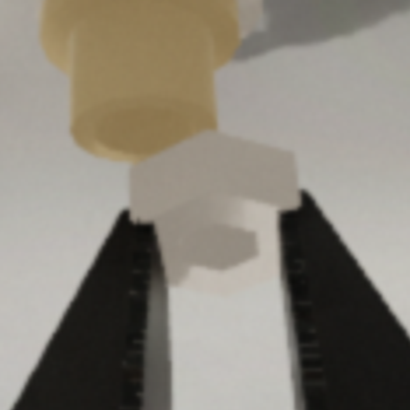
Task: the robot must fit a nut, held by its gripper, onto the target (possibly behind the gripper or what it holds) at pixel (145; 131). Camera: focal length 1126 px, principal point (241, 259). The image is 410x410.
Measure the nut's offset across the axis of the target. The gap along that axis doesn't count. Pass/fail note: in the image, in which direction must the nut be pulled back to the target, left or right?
Left
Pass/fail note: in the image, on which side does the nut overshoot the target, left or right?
Right
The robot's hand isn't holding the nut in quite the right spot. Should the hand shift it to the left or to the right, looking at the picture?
It should shift it to the left.
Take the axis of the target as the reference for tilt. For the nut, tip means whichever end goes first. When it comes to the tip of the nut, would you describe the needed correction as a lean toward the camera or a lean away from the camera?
Toward
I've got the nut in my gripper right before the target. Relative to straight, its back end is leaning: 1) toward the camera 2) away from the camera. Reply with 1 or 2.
1
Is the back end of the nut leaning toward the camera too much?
Yes
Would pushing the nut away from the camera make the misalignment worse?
Yes
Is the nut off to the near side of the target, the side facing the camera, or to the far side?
far
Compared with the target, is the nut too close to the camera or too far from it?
Too far
